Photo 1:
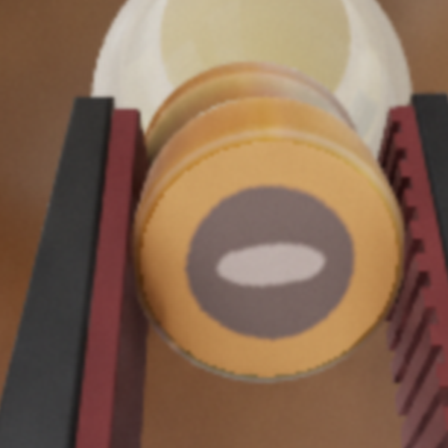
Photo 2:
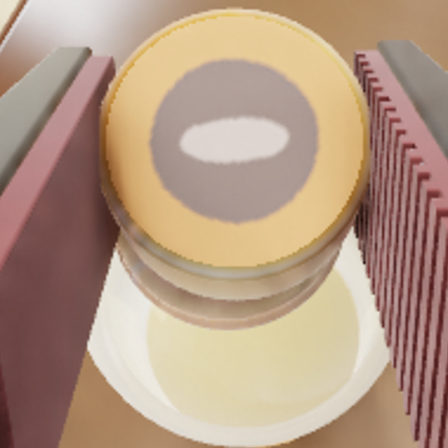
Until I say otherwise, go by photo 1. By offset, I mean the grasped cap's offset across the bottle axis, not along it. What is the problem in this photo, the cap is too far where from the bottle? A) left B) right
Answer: B
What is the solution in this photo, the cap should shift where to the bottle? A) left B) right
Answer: A
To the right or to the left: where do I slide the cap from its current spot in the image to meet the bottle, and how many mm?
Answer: To the left, 1.9 mm
